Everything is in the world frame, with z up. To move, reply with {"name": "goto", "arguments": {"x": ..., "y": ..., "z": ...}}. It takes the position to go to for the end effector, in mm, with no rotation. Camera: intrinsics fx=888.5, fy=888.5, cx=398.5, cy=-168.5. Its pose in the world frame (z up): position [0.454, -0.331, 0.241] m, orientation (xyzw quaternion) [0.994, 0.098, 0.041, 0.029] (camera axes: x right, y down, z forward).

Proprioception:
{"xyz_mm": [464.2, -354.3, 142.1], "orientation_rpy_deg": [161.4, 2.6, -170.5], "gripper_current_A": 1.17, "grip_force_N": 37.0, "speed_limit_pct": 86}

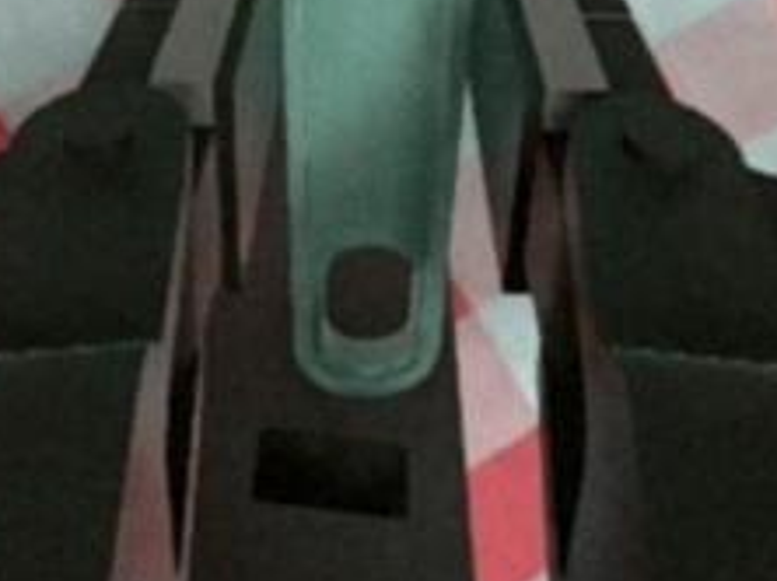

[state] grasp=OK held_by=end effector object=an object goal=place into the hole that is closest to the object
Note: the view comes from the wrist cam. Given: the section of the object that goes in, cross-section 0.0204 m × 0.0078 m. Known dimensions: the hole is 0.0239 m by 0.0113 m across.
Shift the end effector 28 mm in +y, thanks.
{"name": "goto", "arguments": {"x": 464.2, "y": -326.3, "z": 142.1}}
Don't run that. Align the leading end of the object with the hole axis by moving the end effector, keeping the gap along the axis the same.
{"name": "goto", "arguments": {"x": 463.5, "y": -354.1, "z": 141.5}}
